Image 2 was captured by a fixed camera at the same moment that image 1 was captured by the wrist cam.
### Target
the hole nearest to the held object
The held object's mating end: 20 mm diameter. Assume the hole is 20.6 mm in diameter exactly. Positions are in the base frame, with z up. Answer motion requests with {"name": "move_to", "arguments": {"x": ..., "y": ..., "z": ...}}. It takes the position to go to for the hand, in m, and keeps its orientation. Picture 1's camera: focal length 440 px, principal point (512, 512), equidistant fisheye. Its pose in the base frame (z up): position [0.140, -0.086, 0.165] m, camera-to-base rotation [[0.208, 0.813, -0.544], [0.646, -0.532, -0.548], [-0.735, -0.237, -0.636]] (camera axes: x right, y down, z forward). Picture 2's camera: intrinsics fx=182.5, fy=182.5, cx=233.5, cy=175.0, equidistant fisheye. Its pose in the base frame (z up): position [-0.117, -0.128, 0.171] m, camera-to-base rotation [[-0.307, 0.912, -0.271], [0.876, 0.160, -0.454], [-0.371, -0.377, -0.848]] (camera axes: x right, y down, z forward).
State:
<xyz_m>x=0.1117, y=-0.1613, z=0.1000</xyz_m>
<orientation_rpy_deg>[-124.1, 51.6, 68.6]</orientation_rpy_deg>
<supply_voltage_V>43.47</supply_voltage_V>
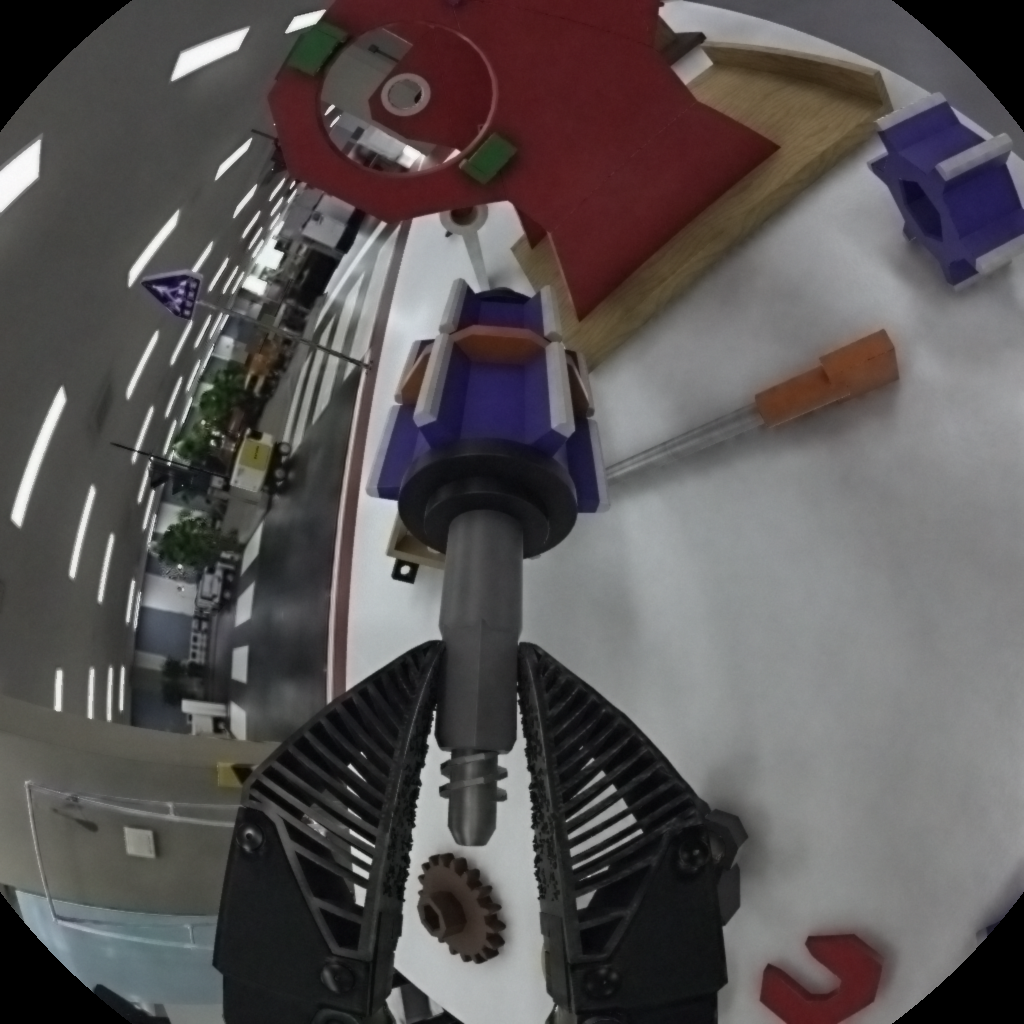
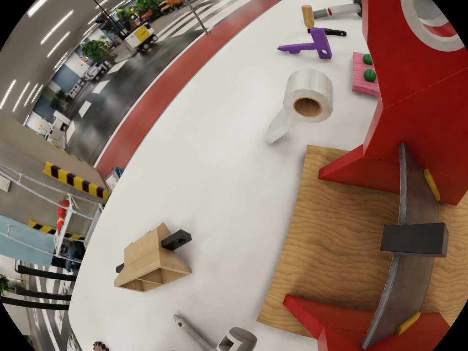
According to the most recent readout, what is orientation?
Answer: [-124.1, 51.6, 68.6]
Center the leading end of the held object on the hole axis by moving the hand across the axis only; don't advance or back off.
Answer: {"name": "move_to", "arguments": {"x": 0.1117, "y": -0.1615, "z": 0.0993}}
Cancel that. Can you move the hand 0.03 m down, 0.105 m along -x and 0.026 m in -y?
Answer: {"name": "move_to", "arguments": {"x": 0.0067, "y": -0.1873, "z": 0.0700}}
